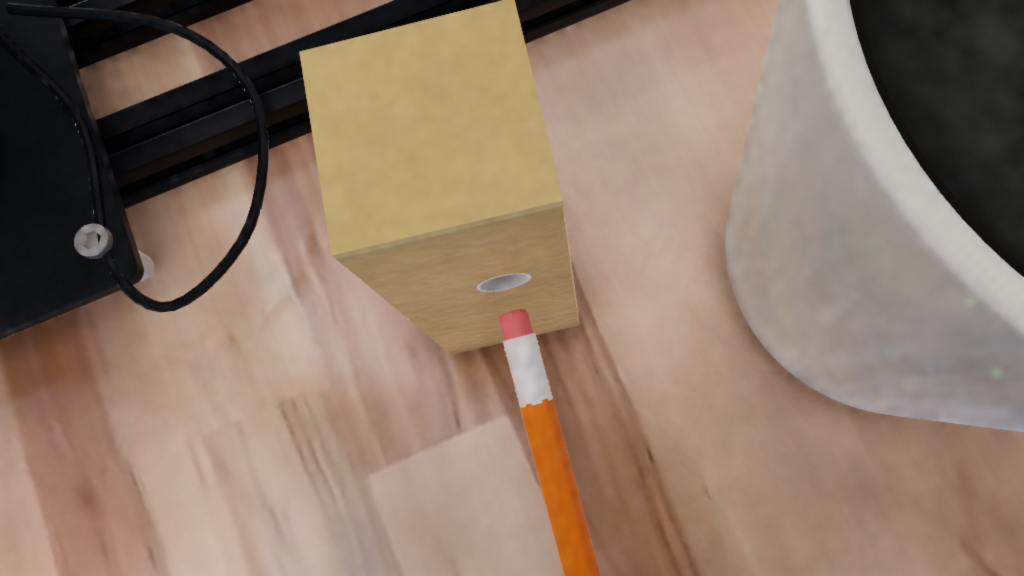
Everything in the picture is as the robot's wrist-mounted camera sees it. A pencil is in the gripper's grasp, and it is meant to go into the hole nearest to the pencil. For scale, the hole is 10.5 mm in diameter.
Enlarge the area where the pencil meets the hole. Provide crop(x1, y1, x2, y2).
crop(400, 260, 640, 500)
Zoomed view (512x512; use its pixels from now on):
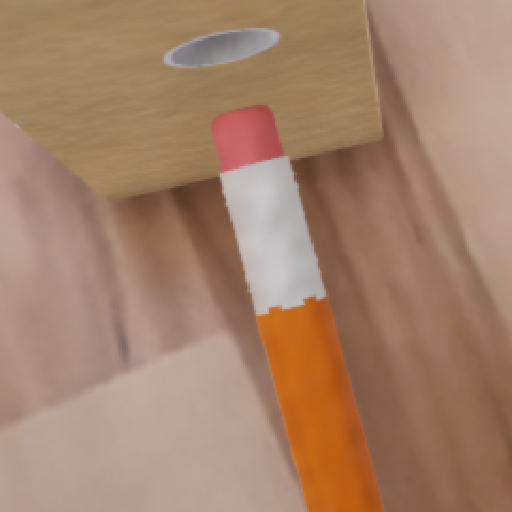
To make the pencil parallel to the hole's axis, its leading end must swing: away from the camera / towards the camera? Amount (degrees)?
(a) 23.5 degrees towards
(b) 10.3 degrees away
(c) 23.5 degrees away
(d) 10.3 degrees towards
b
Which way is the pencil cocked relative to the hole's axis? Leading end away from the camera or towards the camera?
towards
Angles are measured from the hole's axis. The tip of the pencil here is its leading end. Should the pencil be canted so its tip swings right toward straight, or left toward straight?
Right
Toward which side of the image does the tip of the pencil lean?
Left
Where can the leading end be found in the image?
(239,109)
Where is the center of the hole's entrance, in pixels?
(222,48)
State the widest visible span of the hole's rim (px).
107 px
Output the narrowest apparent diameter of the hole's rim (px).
28 px
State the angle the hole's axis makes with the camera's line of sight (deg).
75.0 degrees
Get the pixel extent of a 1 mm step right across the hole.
10.2
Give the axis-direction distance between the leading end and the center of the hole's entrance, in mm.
6.5 mm
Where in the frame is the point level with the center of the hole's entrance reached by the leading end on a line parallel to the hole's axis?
(225,46)
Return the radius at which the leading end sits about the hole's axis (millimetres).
0.5 mm
